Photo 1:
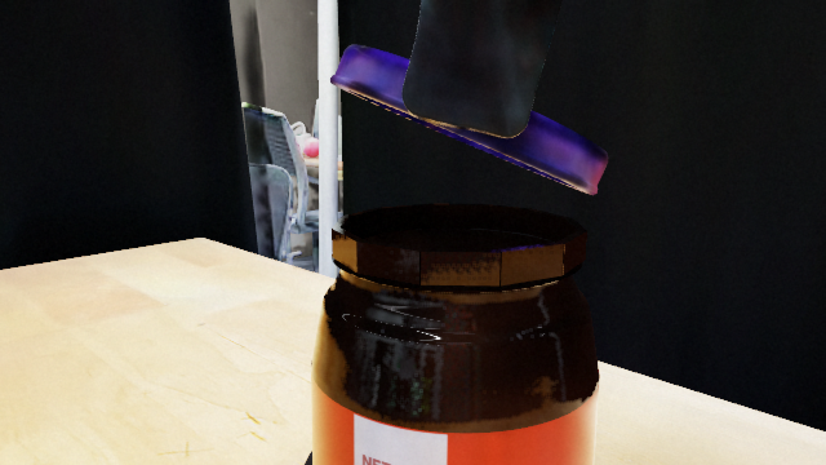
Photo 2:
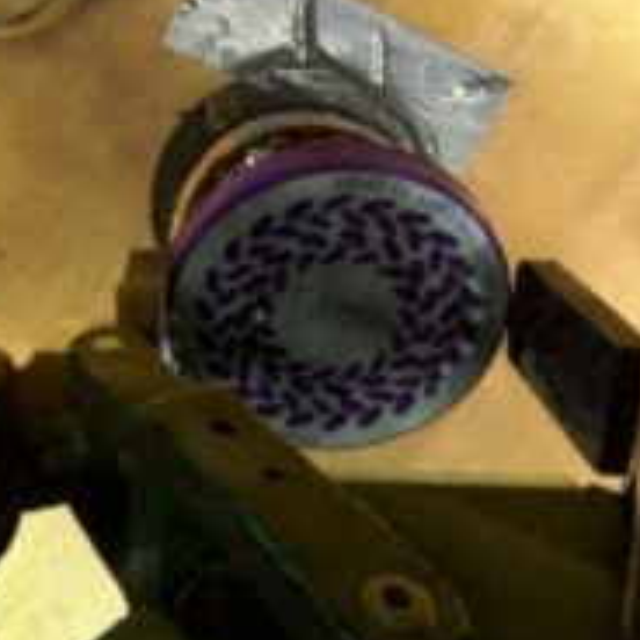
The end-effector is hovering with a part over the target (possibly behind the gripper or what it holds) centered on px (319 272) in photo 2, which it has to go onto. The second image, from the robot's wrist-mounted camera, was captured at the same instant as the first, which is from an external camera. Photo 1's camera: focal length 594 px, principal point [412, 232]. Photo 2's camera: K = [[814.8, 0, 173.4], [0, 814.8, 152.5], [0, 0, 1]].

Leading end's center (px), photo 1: [461, 139]
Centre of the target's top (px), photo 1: [457, 222]
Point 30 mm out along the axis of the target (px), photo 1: [460, 95]
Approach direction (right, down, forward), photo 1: [0.00, 0.98, 0.21]
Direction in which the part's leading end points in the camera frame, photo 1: [-0.39, 0.91, 0.15]
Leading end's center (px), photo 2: [329, 293]
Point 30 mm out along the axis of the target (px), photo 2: [332, 301]
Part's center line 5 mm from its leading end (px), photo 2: [333, 307]
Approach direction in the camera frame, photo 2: [0.09, -0.03, 1.00]
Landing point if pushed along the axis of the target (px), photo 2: [320, 274]
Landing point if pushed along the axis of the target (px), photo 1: [459, 222]
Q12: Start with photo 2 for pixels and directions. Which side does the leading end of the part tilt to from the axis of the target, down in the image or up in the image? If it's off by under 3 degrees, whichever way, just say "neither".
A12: Up
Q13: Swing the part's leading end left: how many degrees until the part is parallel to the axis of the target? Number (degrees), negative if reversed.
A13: -4
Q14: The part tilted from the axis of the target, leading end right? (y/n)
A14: No
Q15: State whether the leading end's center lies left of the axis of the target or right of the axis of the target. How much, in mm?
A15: 0.4 mm right
